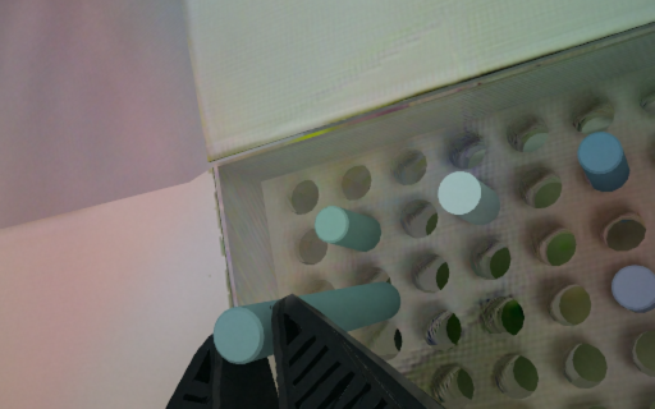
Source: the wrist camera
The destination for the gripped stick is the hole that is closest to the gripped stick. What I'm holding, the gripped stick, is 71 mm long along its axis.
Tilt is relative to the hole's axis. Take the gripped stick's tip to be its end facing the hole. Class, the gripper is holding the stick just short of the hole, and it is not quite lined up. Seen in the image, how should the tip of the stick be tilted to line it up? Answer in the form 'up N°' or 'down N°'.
down 5°
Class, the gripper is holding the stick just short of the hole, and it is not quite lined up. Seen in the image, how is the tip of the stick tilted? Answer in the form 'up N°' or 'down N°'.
up 5°
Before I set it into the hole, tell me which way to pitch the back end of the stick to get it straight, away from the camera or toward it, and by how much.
Away from the camera by 4°
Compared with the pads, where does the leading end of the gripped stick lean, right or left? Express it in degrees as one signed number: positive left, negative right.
0
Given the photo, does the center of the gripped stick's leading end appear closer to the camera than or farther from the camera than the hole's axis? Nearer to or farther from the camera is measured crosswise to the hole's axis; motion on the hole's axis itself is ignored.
Closer
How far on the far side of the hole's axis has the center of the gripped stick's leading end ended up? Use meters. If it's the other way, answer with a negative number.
-0.0028
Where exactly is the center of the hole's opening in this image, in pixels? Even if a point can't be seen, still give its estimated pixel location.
[373, 286]
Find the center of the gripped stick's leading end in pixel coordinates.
[382, 300]
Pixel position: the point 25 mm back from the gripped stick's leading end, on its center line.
[345, 309]
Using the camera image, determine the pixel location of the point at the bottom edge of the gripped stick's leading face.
[380, 320]
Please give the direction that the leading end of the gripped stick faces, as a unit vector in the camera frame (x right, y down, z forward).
[0.35, 0.05, 0.94]
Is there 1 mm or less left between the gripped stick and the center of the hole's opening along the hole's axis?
Yes
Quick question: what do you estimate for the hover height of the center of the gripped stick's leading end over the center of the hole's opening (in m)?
0.0007
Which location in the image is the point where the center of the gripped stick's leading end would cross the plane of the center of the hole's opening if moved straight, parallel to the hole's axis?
[383, 300]
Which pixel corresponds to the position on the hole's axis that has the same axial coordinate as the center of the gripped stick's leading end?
[372, 285]
